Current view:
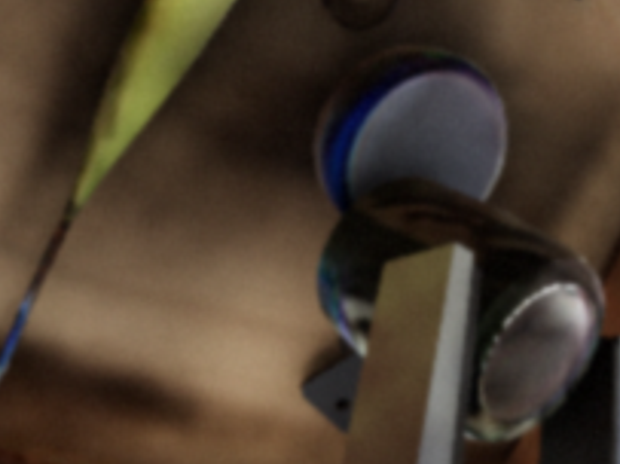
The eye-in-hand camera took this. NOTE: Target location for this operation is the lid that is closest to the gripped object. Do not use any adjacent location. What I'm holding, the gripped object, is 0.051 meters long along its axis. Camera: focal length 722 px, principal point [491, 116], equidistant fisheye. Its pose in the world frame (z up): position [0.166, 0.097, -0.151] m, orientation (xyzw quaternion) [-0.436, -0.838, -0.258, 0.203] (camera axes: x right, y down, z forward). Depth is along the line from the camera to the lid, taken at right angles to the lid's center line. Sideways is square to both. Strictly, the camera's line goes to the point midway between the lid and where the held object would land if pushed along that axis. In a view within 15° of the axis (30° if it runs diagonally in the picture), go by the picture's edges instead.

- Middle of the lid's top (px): [428, 155]
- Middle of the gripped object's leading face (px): [388, 256]
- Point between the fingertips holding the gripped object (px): [520, 313]
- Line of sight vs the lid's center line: 35 deg
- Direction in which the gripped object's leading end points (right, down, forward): [-0.62, -0.15, 0.77]
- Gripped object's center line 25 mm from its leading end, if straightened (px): [447, 308]
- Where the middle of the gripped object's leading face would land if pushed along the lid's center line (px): [379, 248]

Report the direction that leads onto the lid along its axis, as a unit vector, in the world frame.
[0.00, 0.00, -1.00]

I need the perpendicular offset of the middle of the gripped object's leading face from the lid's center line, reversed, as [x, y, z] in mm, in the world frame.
[-23.6, -2.5, 0.0]

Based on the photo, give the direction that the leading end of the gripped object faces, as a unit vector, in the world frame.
[0.12, 0.01, -0.99]

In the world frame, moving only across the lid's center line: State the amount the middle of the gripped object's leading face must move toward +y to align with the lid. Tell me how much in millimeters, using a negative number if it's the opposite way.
-2.5

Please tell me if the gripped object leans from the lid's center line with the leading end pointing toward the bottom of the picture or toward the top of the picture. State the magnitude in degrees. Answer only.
Down, 7 deg

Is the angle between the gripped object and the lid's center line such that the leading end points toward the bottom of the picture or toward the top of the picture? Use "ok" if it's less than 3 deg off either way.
Down
